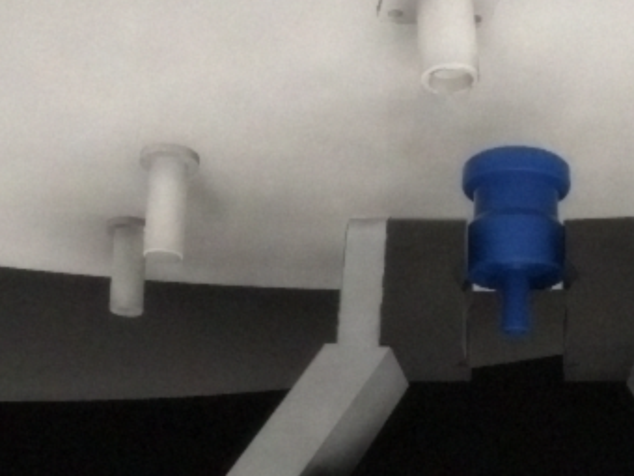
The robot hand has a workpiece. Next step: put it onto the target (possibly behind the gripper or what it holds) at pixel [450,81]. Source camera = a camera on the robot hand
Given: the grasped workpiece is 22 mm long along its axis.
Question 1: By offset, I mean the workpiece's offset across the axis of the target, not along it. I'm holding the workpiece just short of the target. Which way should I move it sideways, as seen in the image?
Left.
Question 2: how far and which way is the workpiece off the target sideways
7.6 mm right
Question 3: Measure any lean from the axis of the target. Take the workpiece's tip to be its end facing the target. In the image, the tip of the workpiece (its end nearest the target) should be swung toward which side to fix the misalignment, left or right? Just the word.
left
